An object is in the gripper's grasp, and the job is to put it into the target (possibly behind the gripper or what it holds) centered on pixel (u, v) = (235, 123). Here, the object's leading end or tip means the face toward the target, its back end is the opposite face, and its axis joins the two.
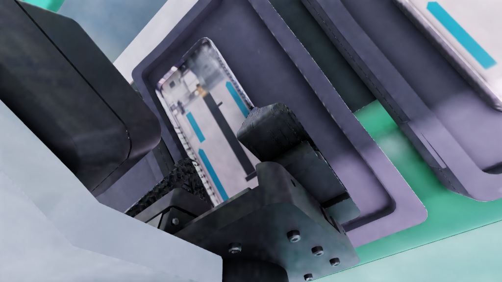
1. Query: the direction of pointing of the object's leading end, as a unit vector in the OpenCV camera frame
[0.35, 0.00, 0.94]
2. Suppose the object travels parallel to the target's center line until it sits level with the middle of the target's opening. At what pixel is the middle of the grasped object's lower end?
[224, 134]
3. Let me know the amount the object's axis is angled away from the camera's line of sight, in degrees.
30°
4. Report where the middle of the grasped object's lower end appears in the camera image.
[223, 134]
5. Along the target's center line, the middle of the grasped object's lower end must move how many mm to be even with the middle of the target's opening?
2.4 mm
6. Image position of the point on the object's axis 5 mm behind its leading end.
[220, 134]
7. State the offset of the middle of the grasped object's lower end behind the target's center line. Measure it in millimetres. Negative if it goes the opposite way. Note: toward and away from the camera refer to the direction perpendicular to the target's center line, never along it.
10.1
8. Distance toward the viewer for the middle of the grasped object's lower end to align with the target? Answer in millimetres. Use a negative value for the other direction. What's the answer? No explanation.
10.1
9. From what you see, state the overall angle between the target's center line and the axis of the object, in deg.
1°
